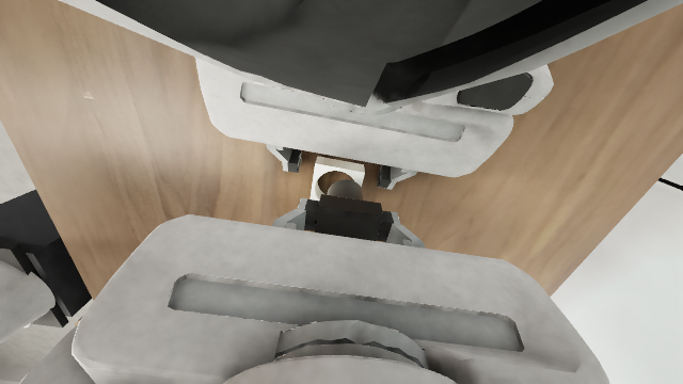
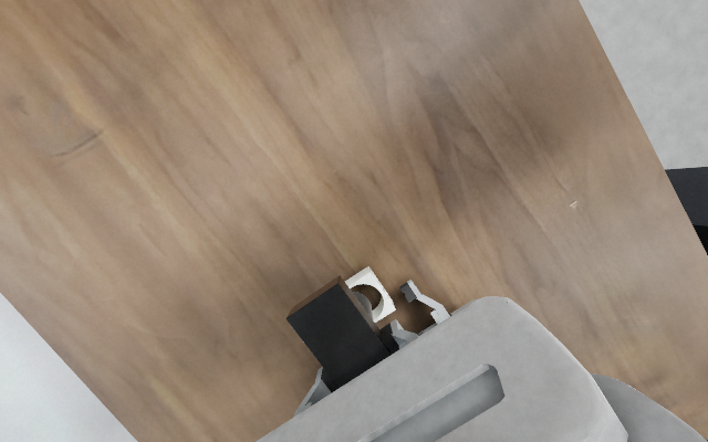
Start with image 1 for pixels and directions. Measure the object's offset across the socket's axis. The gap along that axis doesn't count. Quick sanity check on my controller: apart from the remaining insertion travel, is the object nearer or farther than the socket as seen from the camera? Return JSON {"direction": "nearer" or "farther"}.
{"direction": "farther"}
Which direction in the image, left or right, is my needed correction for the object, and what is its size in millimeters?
Left, 9.9 mm
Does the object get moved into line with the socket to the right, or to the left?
left
